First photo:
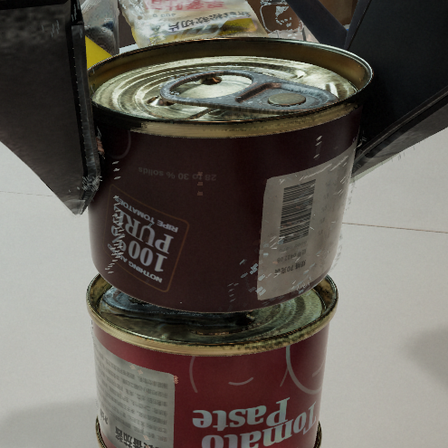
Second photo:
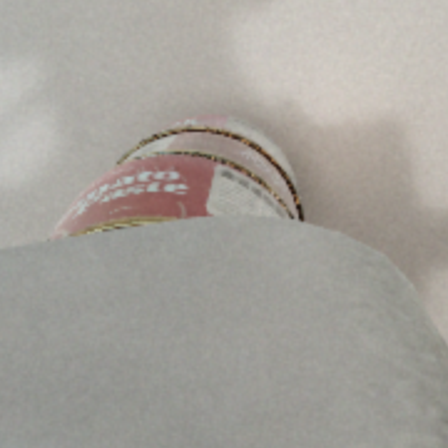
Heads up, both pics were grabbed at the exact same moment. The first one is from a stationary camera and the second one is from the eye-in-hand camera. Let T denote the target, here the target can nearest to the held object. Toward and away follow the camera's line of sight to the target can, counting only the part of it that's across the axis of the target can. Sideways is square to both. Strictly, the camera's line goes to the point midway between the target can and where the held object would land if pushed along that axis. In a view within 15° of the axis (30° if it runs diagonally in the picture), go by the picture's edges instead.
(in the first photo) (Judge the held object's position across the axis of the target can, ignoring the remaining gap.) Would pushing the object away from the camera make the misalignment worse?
Yes
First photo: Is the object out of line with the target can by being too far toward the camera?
No
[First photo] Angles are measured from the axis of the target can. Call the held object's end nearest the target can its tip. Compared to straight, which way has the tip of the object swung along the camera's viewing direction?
Away from the camera
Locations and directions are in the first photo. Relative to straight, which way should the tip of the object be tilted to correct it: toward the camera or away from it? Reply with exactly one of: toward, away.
toward
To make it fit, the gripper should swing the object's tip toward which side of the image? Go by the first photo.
Right
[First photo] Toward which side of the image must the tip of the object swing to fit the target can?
Right
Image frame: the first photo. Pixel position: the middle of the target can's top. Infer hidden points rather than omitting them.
[206, 286]
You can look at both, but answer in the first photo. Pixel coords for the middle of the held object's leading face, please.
[210, 254]
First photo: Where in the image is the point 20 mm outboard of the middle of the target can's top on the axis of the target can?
[208, 199]
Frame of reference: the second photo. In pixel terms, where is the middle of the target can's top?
[180, 278]
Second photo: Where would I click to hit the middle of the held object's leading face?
[181, 275]
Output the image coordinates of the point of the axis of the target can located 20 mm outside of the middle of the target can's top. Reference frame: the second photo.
[168, 310]
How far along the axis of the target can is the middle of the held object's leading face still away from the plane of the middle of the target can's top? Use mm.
6.5 mm
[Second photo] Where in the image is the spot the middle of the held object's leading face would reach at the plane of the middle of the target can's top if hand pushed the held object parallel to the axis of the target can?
[185, 266]
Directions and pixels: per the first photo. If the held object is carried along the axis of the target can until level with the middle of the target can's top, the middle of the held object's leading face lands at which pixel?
[209, 281]
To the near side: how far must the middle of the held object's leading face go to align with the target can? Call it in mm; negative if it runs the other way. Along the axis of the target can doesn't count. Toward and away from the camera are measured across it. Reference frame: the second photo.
-3.0
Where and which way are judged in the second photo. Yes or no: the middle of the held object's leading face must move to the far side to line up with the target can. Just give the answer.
Yes
